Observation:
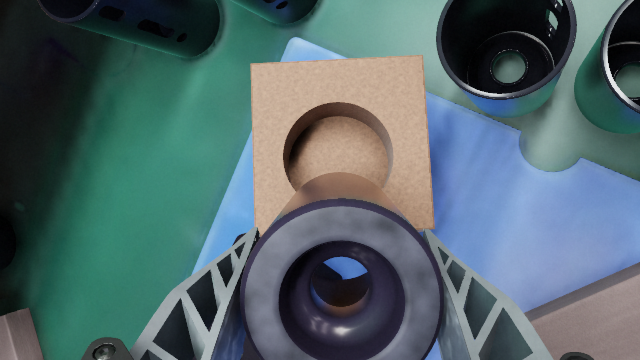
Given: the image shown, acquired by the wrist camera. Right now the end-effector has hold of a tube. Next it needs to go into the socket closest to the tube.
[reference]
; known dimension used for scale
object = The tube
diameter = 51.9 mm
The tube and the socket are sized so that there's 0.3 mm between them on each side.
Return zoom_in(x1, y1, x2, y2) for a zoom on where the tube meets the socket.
zoom_in(80, 0, 440, 360)
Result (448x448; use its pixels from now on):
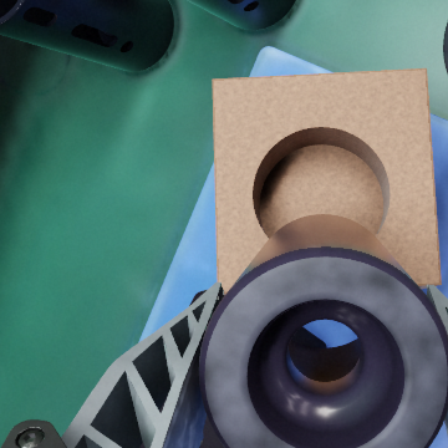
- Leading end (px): (323, 284)
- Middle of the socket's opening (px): (321, 193)
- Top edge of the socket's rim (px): (320, 126)
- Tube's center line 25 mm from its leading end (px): (323, 297)
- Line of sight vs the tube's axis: 9.6 degrees
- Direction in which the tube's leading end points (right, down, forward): [0.03, -0.08, 1.00]
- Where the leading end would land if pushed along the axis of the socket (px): (323, 284)
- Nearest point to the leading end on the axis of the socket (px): (321, 191)
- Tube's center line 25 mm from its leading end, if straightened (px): (323, 281)

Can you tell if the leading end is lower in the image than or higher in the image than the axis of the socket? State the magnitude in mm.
Lower, 34.8 mm

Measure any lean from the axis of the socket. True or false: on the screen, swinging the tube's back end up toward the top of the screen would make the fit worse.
False

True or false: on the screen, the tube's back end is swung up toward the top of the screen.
False

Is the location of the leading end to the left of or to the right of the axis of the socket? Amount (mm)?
Right, 0.6 mm
